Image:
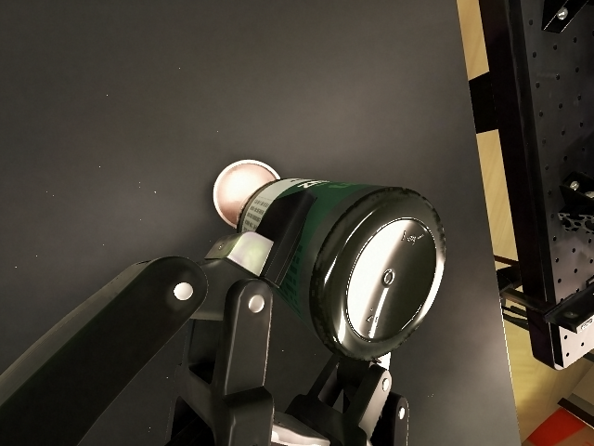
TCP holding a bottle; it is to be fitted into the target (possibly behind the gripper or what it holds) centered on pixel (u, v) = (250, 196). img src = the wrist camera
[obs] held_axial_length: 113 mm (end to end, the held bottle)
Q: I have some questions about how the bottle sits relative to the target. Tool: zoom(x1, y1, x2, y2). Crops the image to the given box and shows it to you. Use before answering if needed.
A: zoom(180, 30, 440, 290)
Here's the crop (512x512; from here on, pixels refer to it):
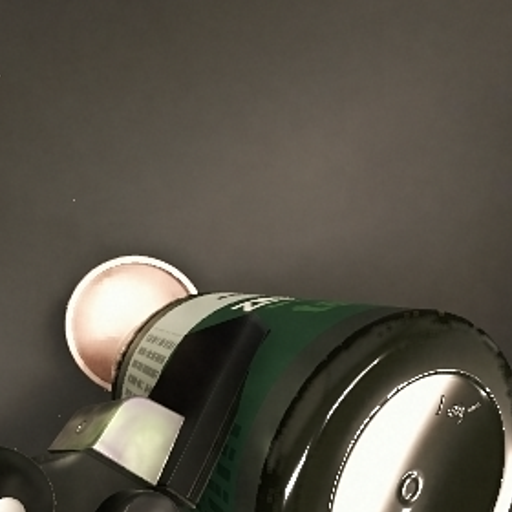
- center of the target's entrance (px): [138, 327]
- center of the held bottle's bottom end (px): [173, 375]
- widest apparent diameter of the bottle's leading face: 127 px
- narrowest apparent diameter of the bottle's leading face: 115 px
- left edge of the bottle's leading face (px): [110, 380]
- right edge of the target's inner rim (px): [202, 327]
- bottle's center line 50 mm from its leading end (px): [241, 407]
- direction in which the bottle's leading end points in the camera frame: [-0.49, -0.19, 0.85]

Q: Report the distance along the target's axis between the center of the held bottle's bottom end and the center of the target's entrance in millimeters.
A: Can't tell exactly from nearly end-on: roughly 3 to 23 mm. A side view would settle it.
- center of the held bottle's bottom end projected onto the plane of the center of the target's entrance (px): [170, 372]

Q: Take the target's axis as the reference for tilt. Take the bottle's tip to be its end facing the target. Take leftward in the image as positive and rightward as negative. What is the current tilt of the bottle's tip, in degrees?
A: 15°

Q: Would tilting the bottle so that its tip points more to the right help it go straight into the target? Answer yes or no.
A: yes

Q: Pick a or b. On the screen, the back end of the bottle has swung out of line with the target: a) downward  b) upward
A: a

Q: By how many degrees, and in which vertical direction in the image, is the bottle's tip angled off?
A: 4° up

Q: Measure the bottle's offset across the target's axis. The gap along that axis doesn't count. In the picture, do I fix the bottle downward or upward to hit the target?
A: Fix it upward in the picture.

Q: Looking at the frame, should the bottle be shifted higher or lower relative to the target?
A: Higher
